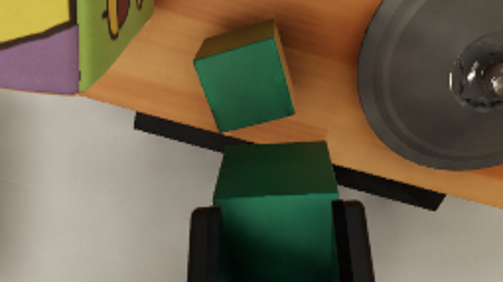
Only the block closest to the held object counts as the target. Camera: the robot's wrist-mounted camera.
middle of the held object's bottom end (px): (278, 186)
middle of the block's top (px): (245, 89)
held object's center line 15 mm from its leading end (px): (278, 213)
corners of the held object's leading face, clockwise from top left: (225, 145), (327, 139), (328, 223), (235, 227)
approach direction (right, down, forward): [0.05, -0.50, 0.86]
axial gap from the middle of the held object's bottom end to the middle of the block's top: 34.9 mm
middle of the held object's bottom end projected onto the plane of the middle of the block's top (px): (278, 134)
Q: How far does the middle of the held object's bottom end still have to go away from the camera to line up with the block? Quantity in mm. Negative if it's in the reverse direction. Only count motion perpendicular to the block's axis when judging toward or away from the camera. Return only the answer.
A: -16.9
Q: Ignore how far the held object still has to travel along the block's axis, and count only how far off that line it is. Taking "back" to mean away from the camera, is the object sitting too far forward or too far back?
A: too far back
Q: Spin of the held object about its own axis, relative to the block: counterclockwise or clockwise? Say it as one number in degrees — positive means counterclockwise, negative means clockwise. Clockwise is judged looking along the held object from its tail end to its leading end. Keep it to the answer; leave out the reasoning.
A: -12
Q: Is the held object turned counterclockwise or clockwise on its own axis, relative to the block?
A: clockwise
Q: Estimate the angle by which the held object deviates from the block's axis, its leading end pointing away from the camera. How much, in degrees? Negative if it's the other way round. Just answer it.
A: 4
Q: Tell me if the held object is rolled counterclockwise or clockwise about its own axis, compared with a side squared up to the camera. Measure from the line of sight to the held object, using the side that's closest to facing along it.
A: counterclockwise
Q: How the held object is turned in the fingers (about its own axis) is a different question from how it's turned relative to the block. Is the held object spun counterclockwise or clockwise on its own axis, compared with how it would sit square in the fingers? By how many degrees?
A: 0°
